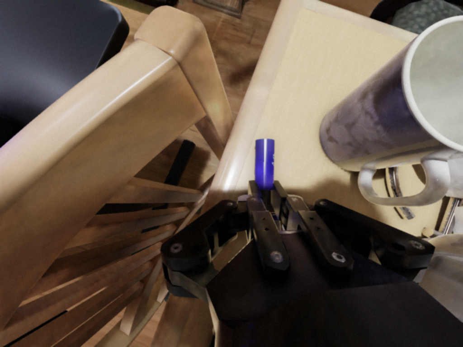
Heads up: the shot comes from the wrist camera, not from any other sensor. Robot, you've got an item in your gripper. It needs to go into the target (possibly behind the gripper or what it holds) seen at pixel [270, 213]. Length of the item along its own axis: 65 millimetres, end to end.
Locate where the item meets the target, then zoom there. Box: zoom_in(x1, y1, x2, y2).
zoom_in(210, 150, 310, 250)
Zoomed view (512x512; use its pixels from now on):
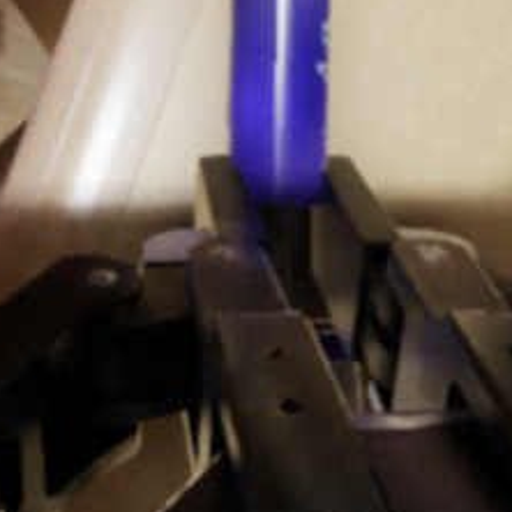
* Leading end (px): (274, 299)
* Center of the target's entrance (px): (307, 327)
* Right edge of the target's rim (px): (348, 325)
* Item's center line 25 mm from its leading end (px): (277, 165)
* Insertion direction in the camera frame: [0.05, 0.99, -0.09]
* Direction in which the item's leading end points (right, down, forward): [-0.02, 1.00, 0.00]
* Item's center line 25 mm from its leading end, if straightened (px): (265, 165)
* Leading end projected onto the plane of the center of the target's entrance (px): (276, 329)
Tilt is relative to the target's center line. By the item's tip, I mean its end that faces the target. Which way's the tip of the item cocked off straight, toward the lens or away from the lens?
Away
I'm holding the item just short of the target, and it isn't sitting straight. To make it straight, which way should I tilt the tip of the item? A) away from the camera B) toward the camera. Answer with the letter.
B
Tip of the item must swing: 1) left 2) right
2
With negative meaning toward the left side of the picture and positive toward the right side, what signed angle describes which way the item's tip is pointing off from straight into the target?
-5°
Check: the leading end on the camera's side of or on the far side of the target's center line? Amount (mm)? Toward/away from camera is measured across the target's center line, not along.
Unclear from this view: probably between 12.0 mm to the camera's side and 0.0 mm. I'd look again from closer, or from another side.
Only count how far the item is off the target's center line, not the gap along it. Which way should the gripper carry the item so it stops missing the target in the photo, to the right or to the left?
It should carry it to the right.
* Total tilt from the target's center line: 7°
